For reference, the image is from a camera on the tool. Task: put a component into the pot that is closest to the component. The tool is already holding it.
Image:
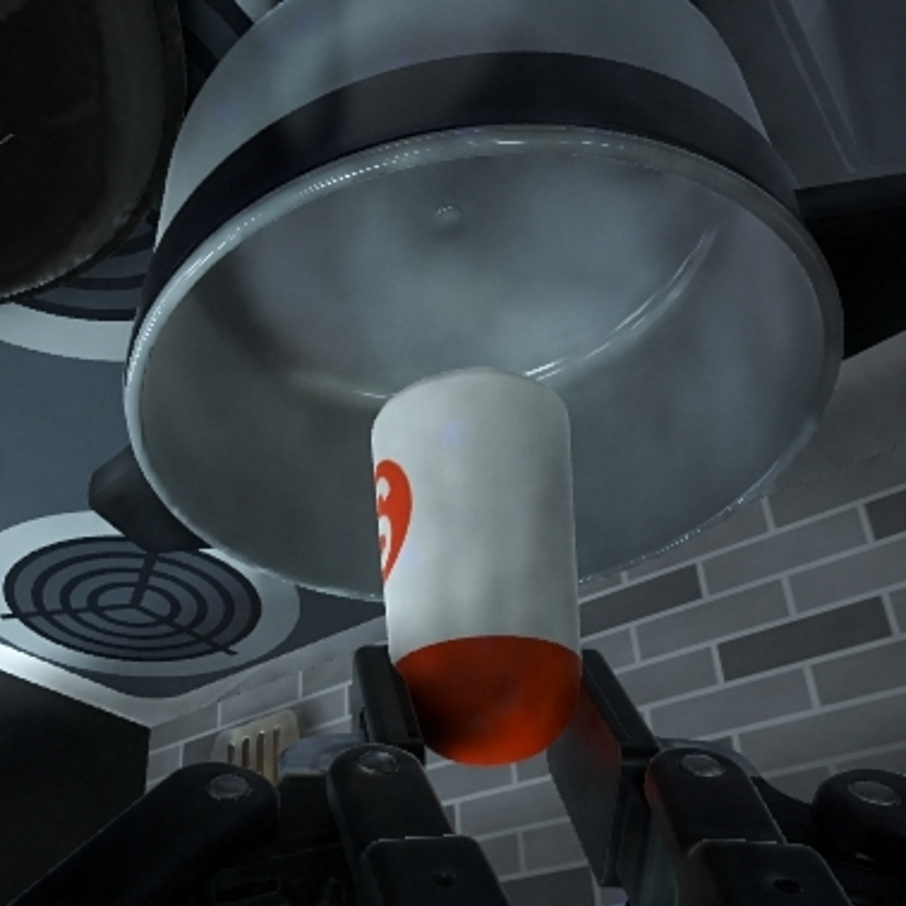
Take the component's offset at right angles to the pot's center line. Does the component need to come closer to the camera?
No.

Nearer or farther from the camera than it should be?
nearer

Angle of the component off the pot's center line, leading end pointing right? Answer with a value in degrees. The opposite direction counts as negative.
1

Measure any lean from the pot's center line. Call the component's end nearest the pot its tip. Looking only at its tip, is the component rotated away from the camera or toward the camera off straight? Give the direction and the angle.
Toward the camera, 5°

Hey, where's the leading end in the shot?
(468, 420)

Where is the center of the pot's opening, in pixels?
(468, 440)

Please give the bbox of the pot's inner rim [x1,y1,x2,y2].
[140, 156, 827, 601]

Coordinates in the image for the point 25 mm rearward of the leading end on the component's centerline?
(476, 548)

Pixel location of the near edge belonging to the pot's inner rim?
(443, 162)

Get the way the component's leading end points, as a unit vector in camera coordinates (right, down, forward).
[0.01, -0.91, 0.40]

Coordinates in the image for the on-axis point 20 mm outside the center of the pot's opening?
(476, 532)

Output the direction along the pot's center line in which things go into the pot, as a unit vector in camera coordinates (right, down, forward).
[0.01, -0.88, 0.48]

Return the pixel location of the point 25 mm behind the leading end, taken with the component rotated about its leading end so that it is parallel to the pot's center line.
(479, 541)

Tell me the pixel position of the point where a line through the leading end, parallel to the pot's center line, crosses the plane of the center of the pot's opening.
(467, 408)

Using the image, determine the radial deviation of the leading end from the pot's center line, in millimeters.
8.8
